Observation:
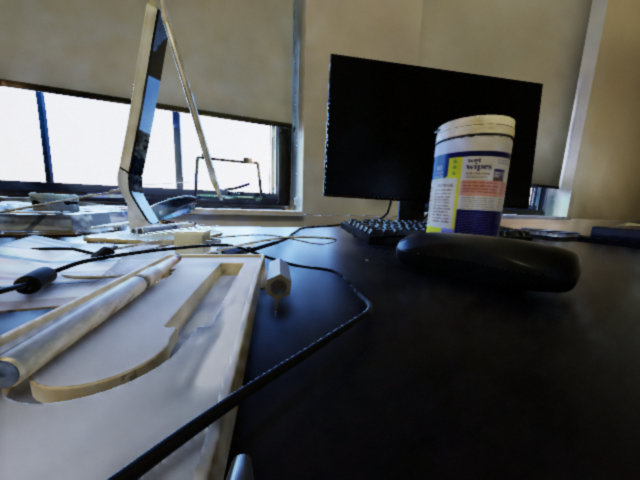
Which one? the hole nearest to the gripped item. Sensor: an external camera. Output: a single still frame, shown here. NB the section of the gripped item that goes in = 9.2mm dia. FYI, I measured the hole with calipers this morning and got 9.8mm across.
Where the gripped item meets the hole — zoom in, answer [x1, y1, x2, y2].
[110, 160, 430, 480]
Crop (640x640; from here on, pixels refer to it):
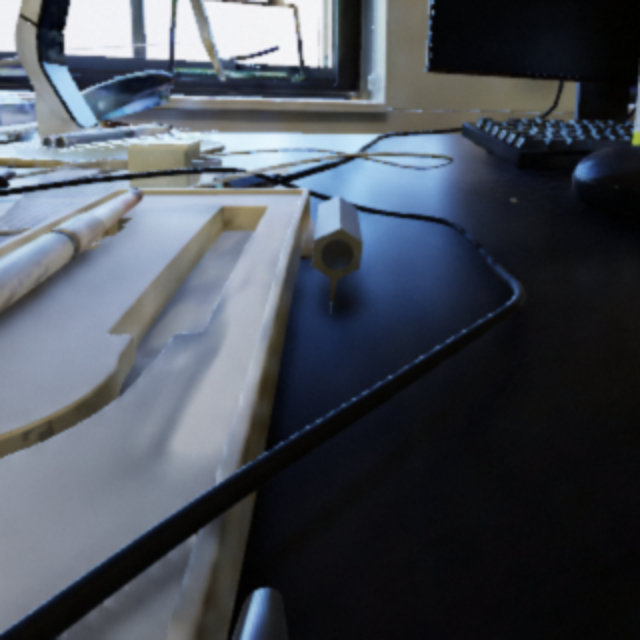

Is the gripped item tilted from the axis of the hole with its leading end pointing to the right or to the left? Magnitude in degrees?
Can't tell exactly from this view: probably between 16° left and 29° right. A closer look or another angle would help.

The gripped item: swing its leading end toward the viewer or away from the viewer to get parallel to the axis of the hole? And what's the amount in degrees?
Can't tell exactly from this view: somewhere between 30° toward and 16° away. I'd look again from closer, or from another side.

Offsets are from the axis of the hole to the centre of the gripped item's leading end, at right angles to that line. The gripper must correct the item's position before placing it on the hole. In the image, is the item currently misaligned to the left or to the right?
To the left

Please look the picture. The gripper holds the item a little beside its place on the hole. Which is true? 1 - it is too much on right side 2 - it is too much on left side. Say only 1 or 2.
2

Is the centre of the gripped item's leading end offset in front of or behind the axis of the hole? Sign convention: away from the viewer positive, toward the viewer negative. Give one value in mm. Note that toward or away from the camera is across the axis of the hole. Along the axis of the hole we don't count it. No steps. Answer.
5
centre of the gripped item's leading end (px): [262, 604]
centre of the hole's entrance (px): [337, 254]
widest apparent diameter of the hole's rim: 33 px
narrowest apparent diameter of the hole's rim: 30 px
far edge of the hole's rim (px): [336, 270]
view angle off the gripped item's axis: 48°
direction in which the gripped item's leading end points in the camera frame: [-0.22, -0.10, 0.97]
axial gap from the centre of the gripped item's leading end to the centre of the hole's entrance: 95 mm
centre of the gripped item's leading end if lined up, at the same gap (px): [343, 559]
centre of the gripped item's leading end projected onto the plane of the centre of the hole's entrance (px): [309, 268]
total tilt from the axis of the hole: 4°
